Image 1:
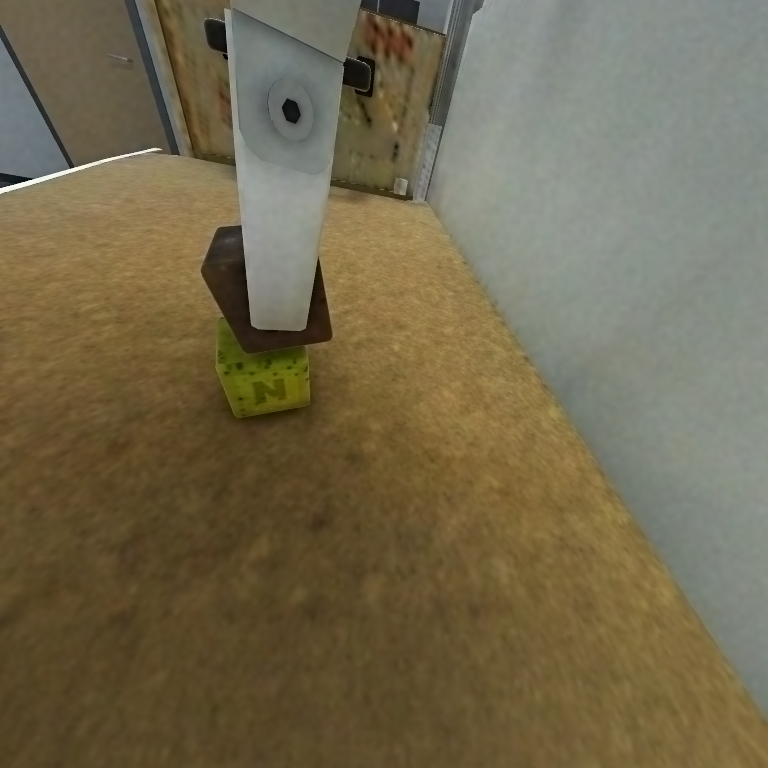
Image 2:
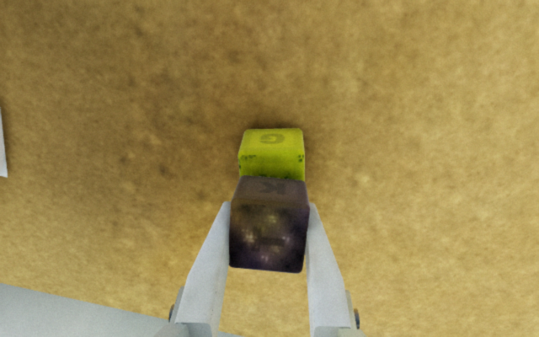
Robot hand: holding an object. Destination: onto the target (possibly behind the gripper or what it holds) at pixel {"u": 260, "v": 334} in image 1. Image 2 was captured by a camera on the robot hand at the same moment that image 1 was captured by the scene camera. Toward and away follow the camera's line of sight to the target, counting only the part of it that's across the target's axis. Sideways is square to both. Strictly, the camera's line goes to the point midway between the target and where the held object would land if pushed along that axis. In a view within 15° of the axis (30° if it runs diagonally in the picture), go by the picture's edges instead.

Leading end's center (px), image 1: (289, 324)
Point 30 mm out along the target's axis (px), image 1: (247, 269)
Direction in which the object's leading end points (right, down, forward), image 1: [0.00, 0.65, 0.76]
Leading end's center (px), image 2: (270, 206)
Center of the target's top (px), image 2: (272, 182)
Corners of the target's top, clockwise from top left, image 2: (238, 154), (303, 153), (303, 207), (243, 208)
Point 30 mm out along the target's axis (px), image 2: (269, 213)
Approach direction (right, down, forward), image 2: [0.04, -0.47, 0.88]
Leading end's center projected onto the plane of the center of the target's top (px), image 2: (270, 201)
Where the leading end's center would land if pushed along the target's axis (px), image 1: (290, 334)

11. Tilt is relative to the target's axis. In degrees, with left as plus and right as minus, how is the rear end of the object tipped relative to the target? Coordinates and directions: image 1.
+10°

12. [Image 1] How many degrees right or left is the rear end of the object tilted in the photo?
10° left.

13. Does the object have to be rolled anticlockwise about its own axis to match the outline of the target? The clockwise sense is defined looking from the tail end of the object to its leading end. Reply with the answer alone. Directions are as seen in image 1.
Yes

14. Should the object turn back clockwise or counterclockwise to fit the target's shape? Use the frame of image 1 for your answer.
counterclockwise

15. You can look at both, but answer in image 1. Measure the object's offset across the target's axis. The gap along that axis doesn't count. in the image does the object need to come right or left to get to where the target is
left

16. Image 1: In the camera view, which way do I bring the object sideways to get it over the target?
To the left

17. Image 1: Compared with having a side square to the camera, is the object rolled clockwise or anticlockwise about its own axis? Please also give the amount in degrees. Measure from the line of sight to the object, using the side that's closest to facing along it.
Clockwise, 9°
